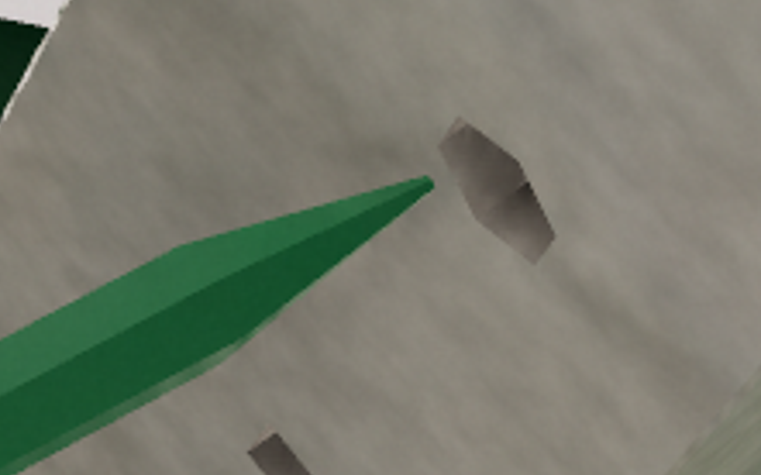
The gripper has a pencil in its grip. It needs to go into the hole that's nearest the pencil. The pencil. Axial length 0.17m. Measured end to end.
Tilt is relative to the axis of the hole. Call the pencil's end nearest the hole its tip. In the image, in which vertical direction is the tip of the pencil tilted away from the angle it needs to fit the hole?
Down

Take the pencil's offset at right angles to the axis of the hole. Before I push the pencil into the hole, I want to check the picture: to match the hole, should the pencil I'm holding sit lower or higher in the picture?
lower

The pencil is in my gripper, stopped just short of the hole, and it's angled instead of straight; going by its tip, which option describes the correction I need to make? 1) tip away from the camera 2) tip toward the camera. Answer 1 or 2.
2

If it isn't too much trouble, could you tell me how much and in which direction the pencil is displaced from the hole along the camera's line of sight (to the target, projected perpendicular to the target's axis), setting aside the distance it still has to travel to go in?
2.3 mm away from the camera

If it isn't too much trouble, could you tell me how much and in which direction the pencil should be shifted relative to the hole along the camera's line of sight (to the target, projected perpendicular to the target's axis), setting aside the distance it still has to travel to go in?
2.3 mm toward the camera
